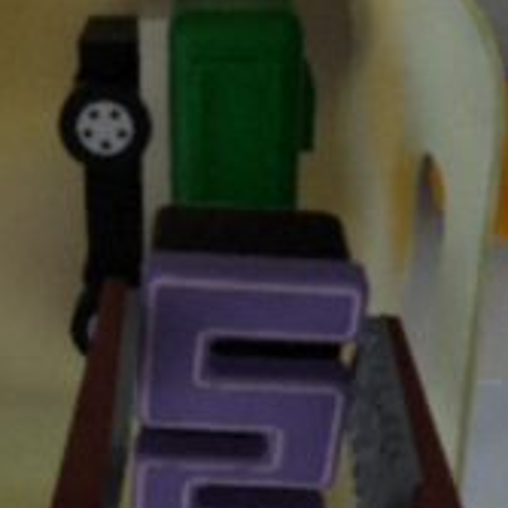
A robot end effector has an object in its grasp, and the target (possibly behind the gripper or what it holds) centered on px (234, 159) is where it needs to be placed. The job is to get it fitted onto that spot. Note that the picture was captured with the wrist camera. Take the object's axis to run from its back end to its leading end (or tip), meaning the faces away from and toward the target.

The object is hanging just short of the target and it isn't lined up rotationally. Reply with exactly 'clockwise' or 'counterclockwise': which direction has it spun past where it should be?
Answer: clockwise

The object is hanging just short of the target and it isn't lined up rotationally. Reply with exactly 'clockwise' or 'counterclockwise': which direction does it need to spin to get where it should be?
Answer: counterclockwise

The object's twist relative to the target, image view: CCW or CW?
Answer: CW

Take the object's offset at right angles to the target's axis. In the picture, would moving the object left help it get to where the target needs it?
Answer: No

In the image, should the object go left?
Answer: No

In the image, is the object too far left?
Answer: Yes

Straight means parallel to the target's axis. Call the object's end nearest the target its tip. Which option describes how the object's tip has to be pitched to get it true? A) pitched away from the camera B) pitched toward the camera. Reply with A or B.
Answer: A

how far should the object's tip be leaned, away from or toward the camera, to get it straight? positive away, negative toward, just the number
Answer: +7°

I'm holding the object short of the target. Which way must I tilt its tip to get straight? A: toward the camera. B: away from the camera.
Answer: B

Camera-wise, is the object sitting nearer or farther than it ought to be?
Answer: farther
